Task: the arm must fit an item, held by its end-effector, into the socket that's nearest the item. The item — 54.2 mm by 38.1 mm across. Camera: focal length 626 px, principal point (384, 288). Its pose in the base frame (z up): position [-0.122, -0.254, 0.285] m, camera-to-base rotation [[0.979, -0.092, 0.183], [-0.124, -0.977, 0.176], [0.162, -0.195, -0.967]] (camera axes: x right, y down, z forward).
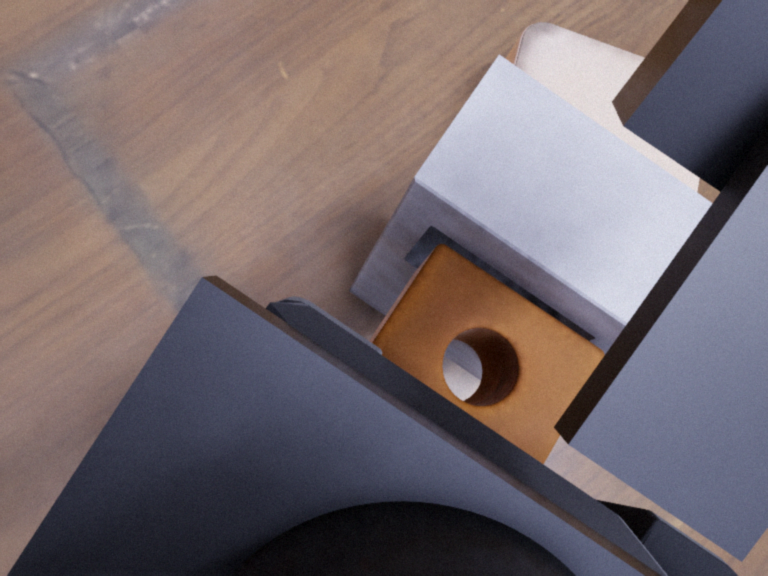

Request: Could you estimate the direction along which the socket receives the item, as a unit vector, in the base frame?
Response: [0.65, 0.76, 0.00]
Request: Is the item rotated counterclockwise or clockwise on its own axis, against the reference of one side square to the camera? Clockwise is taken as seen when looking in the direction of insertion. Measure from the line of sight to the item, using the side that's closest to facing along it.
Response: Clockwise
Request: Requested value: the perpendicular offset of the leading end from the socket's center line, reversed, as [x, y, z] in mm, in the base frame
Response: [-3.4, 2.8, -3.3]
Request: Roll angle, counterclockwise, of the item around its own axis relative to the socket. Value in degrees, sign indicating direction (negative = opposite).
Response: 2
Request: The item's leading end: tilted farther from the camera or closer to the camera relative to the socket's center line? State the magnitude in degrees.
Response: 3° closer
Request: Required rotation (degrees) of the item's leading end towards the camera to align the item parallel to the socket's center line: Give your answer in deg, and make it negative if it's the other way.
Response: -3
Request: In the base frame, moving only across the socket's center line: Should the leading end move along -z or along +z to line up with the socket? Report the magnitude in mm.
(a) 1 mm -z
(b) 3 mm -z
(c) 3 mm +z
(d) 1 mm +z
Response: b
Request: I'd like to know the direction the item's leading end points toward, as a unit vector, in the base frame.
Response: [0.65, 0.76, 0.06]
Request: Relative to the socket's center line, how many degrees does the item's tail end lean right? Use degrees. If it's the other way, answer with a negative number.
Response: -1
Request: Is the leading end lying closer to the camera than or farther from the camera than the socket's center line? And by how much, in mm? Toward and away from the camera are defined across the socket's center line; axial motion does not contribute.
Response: 2 mm closer
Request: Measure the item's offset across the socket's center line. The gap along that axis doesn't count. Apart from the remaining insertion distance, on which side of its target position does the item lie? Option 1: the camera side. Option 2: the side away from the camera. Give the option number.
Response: 1
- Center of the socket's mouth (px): (490, 295)
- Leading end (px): (503, 306)
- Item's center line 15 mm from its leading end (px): (477, 348)
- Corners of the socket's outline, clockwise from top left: (431, 224), (596, 338), (539, 351), (403, 259)
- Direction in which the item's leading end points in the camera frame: [0.55, -0.81, 0.19]
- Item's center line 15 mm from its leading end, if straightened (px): (478, 347)
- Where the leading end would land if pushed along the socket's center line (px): (506, 301)
